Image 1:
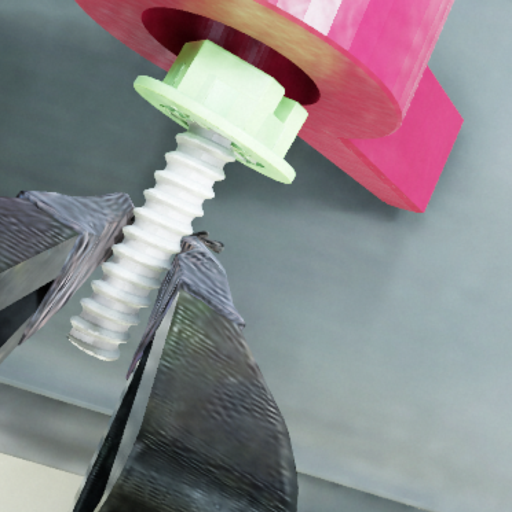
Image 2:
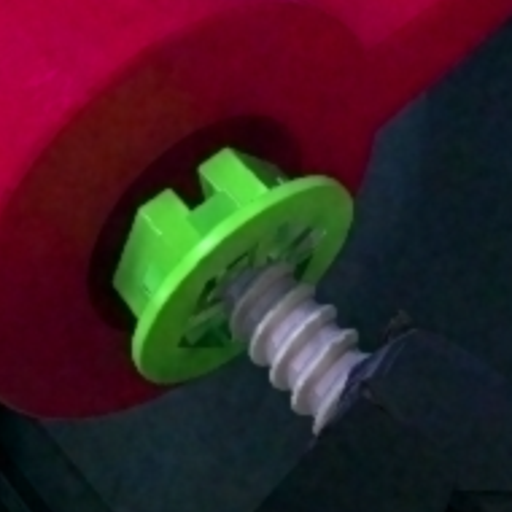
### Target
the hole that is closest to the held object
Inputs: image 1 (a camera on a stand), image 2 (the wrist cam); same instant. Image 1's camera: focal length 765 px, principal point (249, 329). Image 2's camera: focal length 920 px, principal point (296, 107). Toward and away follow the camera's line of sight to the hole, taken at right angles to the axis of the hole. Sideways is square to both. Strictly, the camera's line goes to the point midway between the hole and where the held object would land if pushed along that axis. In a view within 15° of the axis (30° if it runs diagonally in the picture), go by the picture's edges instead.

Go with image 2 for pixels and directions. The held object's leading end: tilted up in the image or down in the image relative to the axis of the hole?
Up
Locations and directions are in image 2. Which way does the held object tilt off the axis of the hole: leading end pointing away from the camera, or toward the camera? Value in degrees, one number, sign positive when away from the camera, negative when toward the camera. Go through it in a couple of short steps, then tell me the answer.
Leading end at (194, 220)
20 mm back along its center line: (289, 329)
If it were straight, that would be at (291, 315)
The difference has a component of 9.7 px away from the camera
At about 3.61 px/mm, that's 9.7 / 3.61 = 2.7 mm
Its rear end leans asin(2.7 / 20) = 8° that way, so its leading end points toward the camera
=> -8
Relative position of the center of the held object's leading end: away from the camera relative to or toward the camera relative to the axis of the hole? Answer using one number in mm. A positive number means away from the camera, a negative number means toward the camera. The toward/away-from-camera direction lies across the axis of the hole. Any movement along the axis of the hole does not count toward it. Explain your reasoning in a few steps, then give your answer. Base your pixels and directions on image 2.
Image 2: leading end at (194, 220), hole at (203, 227)
Image 1: leading end at (247, 76), hole at (231, 60)
Let g be the gap along the axis, d the offset away from image 2's camera, and s the offset downward in image 2
s ≈ 0.1 mm
In image 2 it looks -1.5 mm out along the axis: 0.83 g + 0.56 d = -1.5
In image 1 it looks 4.0 mm across the axis (right is positive): -0.54 d - 0.84 s = 4.0
Solving: g = 3.3 mm, d = -7.6 mm
=> -7.6
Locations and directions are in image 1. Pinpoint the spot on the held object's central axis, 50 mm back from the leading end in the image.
(114, 305)
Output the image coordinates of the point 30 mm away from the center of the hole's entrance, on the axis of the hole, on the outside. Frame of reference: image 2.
(347, 368)
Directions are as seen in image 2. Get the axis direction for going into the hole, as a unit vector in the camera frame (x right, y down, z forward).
[-0.65, -0.51, 0.56]
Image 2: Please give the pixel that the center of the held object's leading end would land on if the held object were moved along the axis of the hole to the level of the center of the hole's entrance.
(180, 206)
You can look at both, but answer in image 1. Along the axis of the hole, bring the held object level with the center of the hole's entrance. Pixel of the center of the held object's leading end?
(254, 60)
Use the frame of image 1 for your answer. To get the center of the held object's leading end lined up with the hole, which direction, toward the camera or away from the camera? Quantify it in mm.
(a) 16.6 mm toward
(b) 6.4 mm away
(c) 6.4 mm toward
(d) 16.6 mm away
b
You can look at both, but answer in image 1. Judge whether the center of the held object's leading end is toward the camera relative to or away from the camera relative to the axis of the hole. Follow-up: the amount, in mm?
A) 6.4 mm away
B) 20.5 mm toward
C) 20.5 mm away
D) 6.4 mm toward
D
